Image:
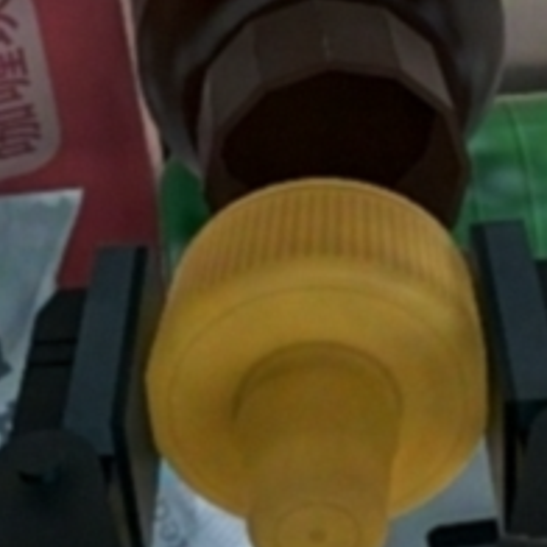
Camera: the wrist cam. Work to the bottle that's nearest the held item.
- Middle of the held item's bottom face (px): (321, 302)
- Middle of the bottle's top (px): (339, 180)
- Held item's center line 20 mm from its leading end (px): (324, 401)
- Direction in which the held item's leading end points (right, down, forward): [-0.02, -0.53, 0.85]
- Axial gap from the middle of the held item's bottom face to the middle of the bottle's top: 11 mm
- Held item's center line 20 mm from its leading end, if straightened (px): (338, 399)
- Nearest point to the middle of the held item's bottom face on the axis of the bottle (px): (348, 224)
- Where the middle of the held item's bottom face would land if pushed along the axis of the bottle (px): (314, 257)
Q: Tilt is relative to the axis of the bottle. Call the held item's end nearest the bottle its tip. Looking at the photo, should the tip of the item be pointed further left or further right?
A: It should be pointed further left.
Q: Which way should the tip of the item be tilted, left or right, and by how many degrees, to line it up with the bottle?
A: Left, 4 degrees
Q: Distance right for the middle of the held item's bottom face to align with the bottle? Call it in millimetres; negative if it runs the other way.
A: 5
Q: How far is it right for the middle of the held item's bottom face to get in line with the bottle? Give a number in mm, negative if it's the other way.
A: 5
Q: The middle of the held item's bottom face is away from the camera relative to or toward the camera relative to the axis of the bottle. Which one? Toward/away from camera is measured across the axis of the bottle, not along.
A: Away
